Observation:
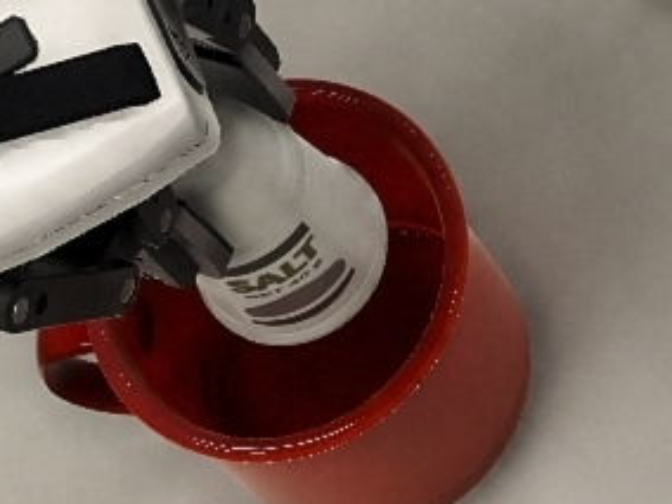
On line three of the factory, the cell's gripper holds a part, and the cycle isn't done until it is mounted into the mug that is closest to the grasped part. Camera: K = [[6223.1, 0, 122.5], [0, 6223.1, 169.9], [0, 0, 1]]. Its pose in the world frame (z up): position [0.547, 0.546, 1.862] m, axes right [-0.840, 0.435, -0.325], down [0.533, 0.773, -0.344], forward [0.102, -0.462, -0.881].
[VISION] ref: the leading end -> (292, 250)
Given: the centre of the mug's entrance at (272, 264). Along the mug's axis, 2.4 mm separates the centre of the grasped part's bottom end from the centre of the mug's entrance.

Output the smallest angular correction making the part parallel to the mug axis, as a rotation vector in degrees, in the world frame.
[0, -1, 0]
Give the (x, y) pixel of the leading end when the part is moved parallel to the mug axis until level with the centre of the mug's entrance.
(295, 253)
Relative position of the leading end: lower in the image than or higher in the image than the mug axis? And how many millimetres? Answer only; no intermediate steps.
2 mm higher
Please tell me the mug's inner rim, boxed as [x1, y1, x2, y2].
[100, 96, 445, 437]
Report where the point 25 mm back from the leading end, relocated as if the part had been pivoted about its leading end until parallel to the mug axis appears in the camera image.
(258, 213)
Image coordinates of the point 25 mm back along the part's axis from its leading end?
(257, 213)
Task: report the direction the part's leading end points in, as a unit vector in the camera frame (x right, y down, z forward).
[0.34, 0.34, 0.88]
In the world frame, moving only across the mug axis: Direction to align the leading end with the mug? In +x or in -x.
+x
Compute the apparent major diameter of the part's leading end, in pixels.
202
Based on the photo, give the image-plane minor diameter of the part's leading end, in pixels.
179
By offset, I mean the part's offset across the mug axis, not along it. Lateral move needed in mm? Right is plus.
-5 mm
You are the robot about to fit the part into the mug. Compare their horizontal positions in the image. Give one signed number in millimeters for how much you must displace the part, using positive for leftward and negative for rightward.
+5 mm
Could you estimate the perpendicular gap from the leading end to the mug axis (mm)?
6
